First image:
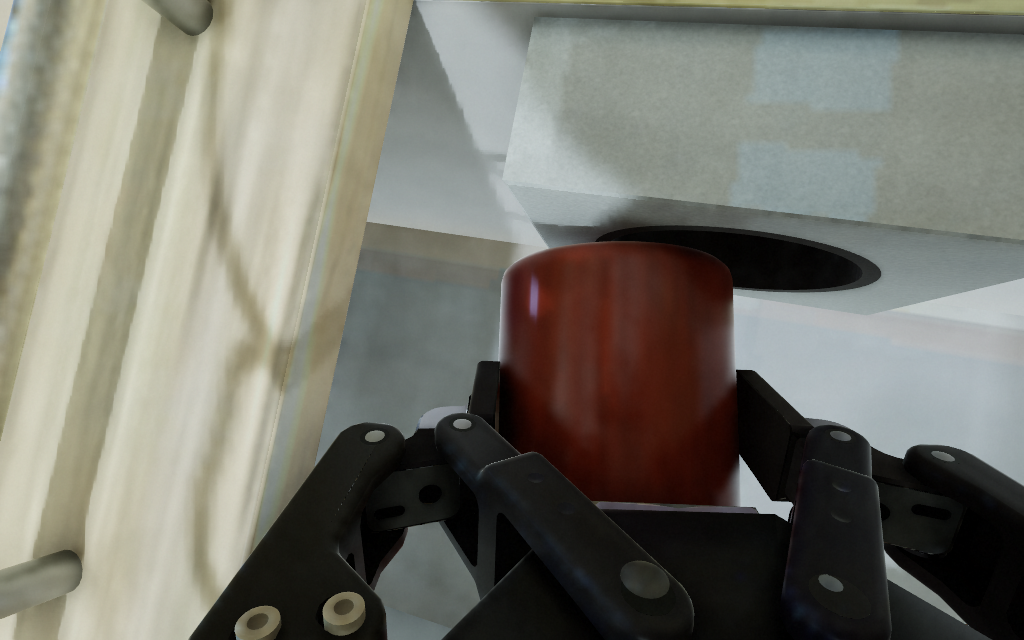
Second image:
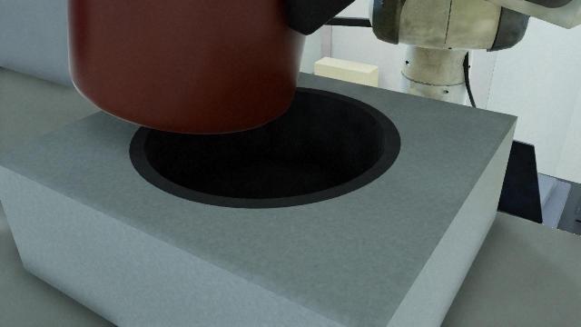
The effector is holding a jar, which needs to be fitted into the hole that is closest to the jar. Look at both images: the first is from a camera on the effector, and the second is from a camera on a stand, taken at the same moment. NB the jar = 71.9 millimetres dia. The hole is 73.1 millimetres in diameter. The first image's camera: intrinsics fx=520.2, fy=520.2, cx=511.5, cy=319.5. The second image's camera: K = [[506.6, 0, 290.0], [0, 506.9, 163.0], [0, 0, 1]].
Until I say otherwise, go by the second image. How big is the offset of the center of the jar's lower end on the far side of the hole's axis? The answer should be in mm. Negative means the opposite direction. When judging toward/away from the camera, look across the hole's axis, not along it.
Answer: 23
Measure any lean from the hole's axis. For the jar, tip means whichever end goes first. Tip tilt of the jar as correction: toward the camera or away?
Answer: As correction, the tip should be tilted 3° toward the camera.
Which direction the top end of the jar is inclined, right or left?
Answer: It is inclined to the right.
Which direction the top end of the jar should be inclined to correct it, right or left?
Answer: It should be inclined to the left.
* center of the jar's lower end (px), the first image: (612, 272)
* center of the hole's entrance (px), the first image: (723, 264)
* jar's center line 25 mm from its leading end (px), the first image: (612, 348)
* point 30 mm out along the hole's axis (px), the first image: (707, 358)
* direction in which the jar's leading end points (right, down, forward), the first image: [0.04, -0.98, 0.17]
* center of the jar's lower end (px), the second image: (186, 86)
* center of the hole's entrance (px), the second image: (266, 133)
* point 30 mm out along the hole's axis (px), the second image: (262, 36)
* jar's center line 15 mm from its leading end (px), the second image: (190, 43)
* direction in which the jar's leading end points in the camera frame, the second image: [-0.18, 0.84, 0.51]
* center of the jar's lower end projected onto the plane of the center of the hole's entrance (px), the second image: (189, 108)
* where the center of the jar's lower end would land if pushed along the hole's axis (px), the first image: (616, 248)
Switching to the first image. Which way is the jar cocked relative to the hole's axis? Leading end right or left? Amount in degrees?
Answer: 10 degrees left
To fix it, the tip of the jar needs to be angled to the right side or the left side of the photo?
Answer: It needs to be angled to the right side.
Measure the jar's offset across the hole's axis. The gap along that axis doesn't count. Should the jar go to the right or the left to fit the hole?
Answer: It should go to the right.
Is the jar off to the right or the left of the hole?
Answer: It's off to the left.
